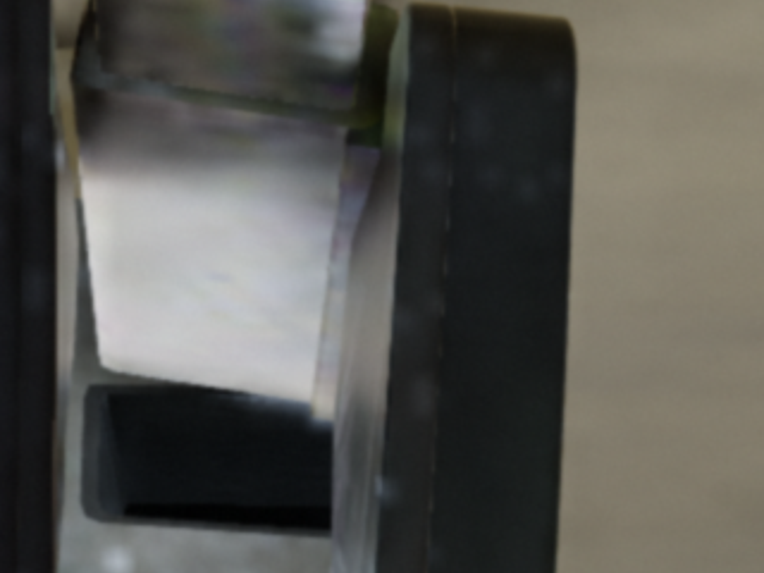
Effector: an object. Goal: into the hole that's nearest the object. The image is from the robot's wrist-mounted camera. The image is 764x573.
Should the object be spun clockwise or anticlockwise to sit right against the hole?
anticlockwise
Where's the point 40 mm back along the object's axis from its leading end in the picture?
(236, 71)
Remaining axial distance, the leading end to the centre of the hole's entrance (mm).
Hard to tell when looking along the axis: probably 0 to 15 mm. A look from the side would settle it.
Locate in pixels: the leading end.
(227, 347)
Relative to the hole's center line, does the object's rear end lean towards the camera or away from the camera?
Away
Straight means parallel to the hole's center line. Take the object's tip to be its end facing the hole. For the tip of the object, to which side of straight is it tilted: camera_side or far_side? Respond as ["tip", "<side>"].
["tip", "camera_side"]
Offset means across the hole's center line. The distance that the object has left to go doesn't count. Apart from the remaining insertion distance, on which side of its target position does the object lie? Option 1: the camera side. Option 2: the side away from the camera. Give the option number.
2
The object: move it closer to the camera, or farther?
Closer
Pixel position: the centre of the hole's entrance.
(231, 461)
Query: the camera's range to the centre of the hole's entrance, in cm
16.8 cm
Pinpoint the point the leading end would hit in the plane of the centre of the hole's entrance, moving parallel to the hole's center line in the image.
(228, 362)
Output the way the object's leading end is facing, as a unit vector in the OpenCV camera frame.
[0.02, 0.32, 0.95]
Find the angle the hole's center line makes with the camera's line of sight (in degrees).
14.4 deg
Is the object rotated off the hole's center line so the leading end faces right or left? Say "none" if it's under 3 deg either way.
none
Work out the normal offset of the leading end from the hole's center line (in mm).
6.2 mm
